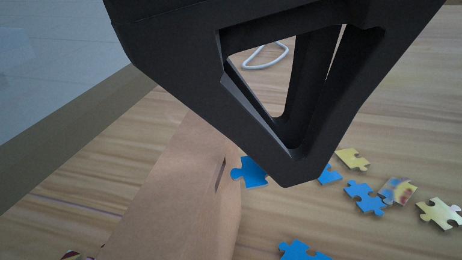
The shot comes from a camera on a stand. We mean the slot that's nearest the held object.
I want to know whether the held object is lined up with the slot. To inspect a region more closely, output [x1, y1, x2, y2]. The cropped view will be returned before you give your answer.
[190, 140, 290, 240]
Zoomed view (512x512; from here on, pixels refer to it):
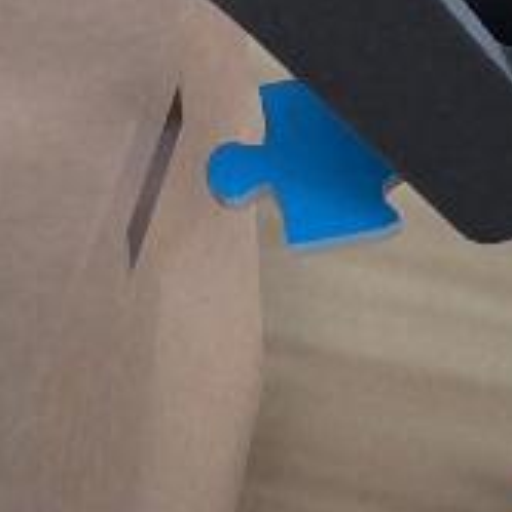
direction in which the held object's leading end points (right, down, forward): [-0.98, 0.18, 0.02]
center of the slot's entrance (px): (156, 172)
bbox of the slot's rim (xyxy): [127, 81, 182, 274]
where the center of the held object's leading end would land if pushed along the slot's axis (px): (155, 176)
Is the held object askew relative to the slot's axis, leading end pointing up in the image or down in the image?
down
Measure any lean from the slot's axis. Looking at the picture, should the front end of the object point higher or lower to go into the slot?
higher
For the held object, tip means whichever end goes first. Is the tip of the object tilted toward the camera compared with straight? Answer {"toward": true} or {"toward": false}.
{"toward": true}
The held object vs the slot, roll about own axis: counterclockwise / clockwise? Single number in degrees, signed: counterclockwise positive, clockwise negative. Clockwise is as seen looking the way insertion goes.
12
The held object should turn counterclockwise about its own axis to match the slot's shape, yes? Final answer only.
no
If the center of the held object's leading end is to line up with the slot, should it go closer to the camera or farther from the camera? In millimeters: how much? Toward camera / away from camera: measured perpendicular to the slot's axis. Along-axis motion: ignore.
0.2 mm farther
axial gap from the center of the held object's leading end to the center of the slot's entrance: 3.9 mm
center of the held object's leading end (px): (207, 181)
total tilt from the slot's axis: 17°
